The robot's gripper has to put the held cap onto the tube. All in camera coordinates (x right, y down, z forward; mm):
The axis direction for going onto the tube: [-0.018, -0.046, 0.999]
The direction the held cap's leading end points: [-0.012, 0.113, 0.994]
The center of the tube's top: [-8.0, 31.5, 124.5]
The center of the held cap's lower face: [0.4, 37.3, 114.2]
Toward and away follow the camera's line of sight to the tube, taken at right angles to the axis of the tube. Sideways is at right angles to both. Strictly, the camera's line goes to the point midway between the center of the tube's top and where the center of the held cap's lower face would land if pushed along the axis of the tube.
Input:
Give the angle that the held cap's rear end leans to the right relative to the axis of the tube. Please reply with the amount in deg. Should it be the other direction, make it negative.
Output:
-0.7
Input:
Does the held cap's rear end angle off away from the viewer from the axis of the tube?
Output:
No
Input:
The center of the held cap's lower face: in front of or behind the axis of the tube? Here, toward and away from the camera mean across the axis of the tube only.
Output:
Behind
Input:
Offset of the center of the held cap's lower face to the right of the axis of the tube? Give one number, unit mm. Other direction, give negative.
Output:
8.4
